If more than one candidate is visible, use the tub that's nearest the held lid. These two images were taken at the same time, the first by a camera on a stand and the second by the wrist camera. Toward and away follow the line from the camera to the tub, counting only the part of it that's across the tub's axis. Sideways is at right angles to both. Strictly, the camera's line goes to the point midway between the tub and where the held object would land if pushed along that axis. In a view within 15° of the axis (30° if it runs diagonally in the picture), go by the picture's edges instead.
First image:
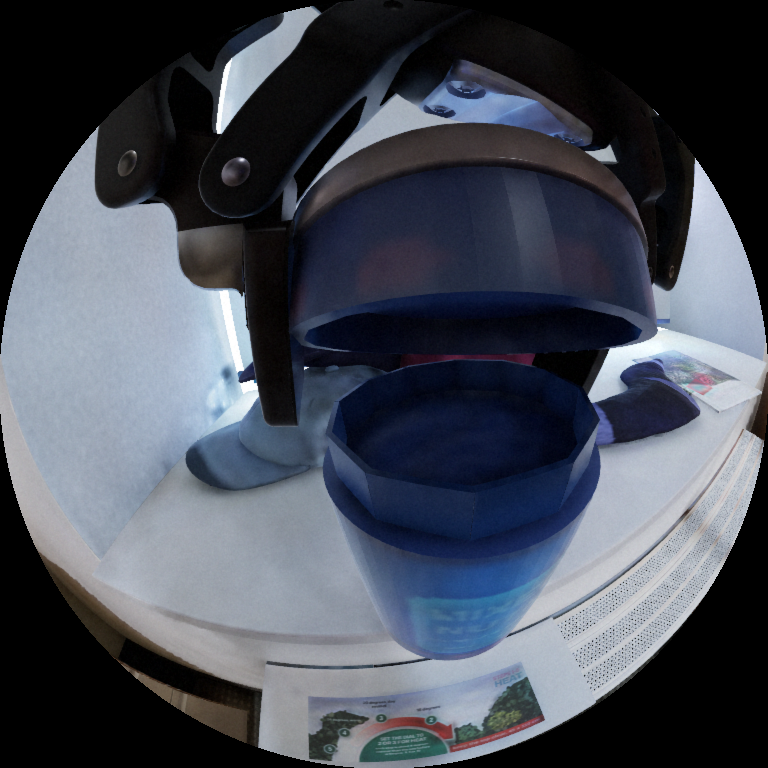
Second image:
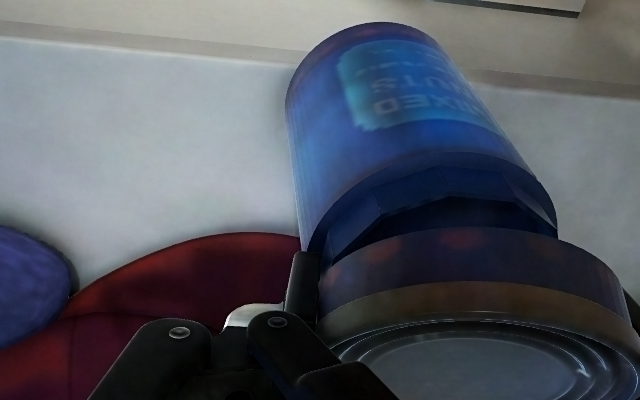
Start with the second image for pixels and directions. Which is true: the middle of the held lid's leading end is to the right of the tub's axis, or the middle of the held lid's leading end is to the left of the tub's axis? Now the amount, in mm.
Right, 2.0 mm
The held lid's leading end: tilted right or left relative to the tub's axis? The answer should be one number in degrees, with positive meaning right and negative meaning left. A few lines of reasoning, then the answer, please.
Leading end at (460, 314)
10 mm back along its center line: (462, 353)
If it were straight, that would be at (473, 347)
The difference has a component of 11.9 px left
At about 4.32 px/mm, that's 11.9 / 4.32 = 2.8 mm
Its tail end leans asin(2.8 / 10) = 16° that way, so its leading end points right
=> 16
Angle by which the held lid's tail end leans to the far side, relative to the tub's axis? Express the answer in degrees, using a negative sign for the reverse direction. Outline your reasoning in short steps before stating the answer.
Leading end at (460, 314)
10 mm back along its center line: (462, 353)
If it were straight, that would be at (473, 347)
The difference has a component of 4.2 px to the far side
At about 2.61 px/mm, that's 4.2 / 2.61 = 1.6 mm
Its tail end leans asin(1.6 / 10) = 9° that way, so its leading end points to the near side
=> 9
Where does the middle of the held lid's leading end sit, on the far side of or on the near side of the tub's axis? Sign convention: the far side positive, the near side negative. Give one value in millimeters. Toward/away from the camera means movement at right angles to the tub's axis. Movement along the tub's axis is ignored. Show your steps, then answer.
The second image: leading end at (460, 314), tub at (442, 290)
The first image: leading end at (473, 343), tub at (462, 394)
Let g be the gap along the axis, d the offset away from the second image's camera, and s the offset to the right in the second image
s ≈ 2.0 mm
In the second image it looks 6.9 mm out along the axis: 0.75 g + 0.66 d - 0.01 s = 6.9
In the first image it looks 2.7 mm across the axis (right is positive): -0.78 d - 0.62 s = 2.7
Solving: g = 13.7 mm, d = -5.1 mm
=> -5.1
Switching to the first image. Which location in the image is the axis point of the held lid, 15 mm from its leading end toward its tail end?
(469, 276)
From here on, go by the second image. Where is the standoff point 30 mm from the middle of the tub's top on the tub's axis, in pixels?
(478, 384)
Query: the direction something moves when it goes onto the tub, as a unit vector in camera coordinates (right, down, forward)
[-0.11, -0.59, 0.80]
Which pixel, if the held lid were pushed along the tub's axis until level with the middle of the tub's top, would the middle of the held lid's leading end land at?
(444, 276)
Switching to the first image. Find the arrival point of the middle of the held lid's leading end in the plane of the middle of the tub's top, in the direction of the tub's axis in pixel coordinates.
(474, 402)
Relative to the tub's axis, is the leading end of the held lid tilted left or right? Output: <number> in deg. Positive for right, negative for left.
-2
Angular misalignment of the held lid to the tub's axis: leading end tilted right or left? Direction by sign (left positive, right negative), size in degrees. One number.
2
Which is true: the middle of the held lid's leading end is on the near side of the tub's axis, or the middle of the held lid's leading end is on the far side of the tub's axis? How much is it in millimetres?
Near side, 4.6 mm
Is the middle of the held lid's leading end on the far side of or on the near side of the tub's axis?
Near side
